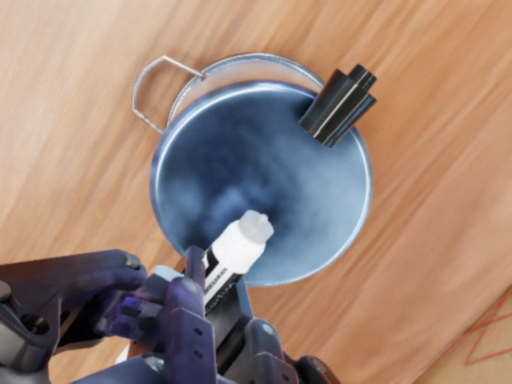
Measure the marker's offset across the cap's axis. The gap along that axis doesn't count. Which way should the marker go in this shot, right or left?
It should go left.

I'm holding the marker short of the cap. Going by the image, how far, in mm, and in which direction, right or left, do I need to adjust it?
4.5 mm, left

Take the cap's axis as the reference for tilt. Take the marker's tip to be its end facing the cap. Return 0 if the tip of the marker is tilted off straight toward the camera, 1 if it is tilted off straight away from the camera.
0
